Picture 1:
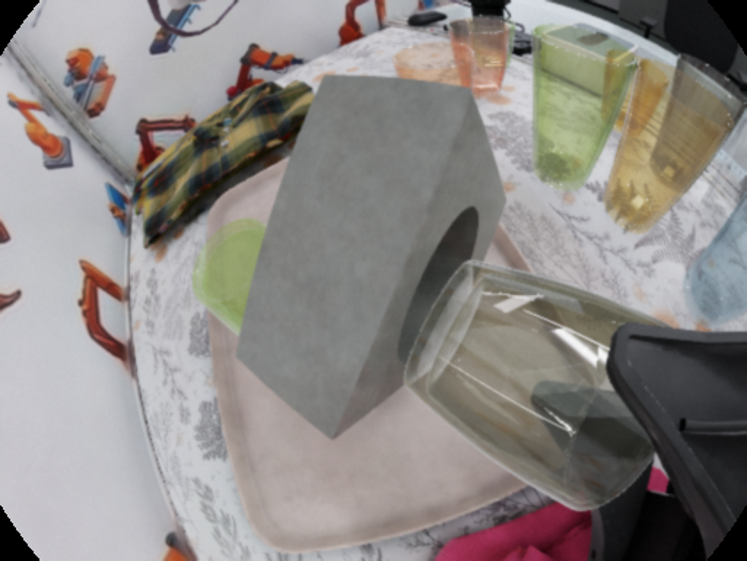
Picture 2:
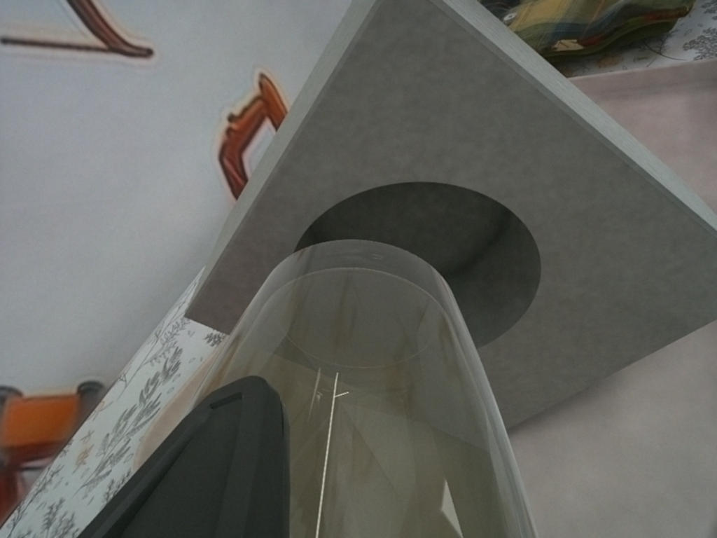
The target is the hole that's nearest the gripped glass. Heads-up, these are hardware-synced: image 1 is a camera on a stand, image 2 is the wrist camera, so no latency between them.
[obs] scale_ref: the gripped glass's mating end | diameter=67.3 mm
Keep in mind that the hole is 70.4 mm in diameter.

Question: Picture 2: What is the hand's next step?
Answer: Shift the gripped glass 15 mm to the right and 3 mm toward the viewer. Then guide it straight in.
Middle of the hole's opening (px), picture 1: [444, 288]
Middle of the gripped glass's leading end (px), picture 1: [441, 324]
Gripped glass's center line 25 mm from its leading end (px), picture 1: [500, 354]
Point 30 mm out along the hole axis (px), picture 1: [509, 319]
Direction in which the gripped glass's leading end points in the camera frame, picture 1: [-0.80, -0.40, 0.45]
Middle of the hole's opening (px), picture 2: [412, 288]
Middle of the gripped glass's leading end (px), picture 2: [357, 314]
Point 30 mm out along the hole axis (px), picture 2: [417, 378]
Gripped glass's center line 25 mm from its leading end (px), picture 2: [350, 390]
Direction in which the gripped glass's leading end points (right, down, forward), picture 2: [0.06, -0.66, 0.75]
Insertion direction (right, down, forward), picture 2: [0.04, -0.67, 0.74]
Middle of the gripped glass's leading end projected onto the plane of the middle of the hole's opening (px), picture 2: [358, 295]
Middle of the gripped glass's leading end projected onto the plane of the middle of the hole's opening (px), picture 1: [425, 316]
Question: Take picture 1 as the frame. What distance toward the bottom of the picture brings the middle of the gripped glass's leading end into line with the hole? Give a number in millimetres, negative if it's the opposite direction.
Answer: -13
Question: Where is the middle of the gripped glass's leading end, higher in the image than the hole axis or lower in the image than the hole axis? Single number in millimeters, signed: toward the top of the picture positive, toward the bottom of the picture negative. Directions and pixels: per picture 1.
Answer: -13
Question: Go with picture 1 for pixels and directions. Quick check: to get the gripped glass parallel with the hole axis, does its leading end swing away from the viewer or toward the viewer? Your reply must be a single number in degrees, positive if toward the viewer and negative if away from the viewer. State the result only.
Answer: 2
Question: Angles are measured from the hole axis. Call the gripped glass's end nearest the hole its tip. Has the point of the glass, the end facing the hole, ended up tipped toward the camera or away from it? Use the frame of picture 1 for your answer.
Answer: Away from it
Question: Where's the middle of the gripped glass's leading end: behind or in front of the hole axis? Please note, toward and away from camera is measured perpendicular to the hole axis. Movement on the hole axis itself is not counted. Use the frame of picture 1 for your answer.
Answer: In front
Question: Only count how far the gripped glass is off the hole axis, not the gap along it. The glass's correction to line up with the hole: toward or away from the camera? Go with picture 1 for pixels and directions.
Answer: Away
